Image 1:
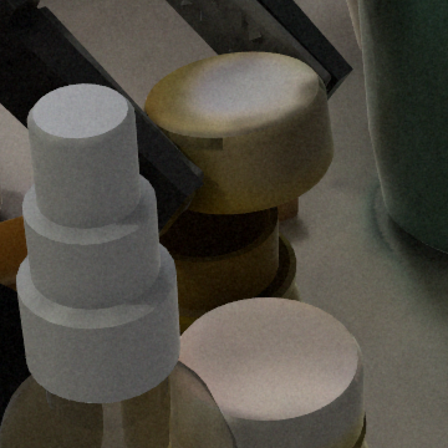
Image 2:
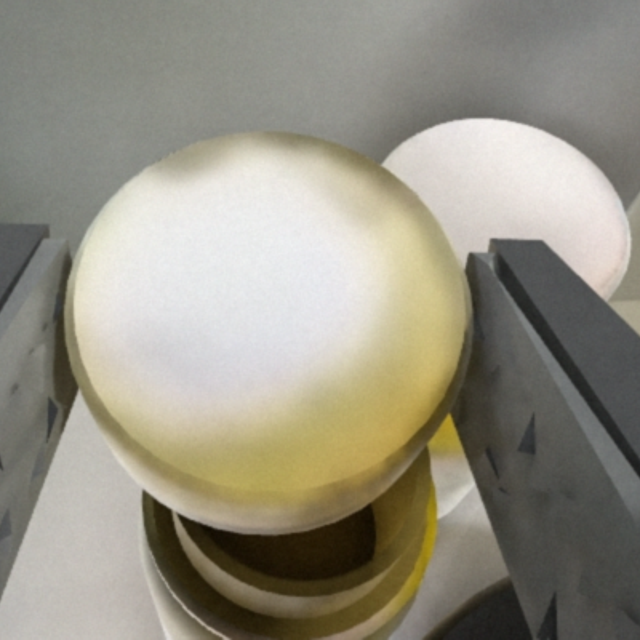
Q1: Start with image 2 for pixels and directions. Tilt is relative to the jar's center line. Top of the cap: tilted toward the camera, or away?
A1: Toward
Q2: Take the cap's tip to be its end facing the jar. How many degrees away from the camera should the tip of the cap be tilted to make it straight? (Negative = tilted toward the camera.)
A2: -8°
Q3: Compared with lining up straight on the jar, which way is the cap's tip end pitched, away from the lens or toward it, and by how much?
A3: Away from the lens, 8°
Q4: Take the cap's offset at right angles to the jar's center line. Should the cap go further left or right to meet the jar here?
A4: right
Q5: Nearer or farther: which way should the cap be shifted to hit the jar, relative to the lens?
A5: Nearer
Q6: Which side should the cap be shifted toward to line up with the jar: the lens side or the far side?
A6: the lens side
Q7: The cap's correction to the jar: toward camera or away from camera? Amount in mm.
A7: Toward camera, 5 mm.
